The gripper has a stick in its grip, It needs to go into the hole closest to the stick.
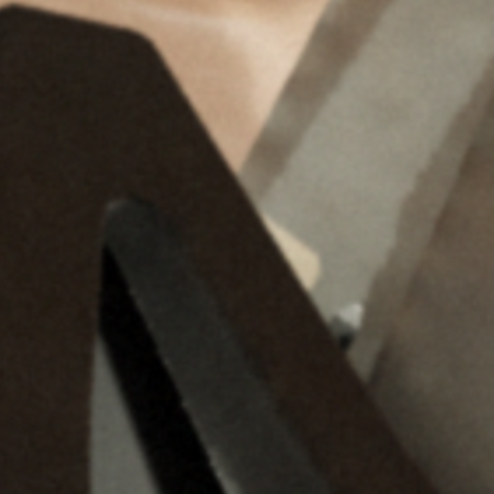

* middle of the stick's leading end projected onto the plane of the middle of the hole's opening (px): (350,315)
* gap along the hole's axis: 5 mm
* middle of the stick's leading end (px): (299,279)
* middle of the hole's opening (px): (334,339)
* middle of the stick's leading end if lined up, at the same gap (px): (283,303)
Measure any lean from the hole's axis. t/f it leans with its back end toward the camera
true
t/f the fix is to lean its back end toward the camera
false
